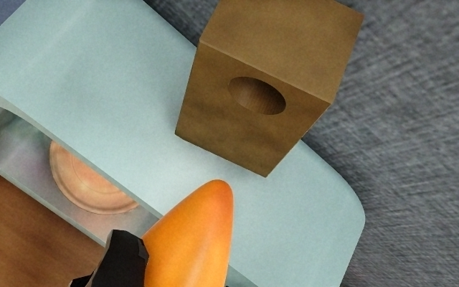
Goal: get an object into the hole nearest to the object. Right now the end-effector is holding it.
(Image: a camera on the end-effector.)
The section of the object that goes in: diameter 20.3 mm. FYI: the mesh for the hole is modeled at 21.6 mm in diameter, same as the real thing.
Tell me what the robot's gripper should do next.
Swing the object's tail end 4° right, pivoting on its leading end. Move the object 1.6 mm left and 3.0 mm farther from the camera. Then push it straight in.
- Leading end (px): (224, 181)
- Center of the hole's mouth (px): (256, 96)
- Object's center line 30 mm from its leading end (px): (178, 267)
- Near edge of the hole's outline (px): (263, 81)
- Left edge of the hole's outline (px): (228, 84)
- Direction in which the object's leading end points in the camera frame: [0.44, -0.80, 0.41]
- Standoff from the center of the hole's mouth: 34.6 mm
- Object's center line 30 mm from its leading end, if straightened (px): (185, 271)
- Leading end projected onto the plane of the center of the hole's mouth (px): (262, 94)
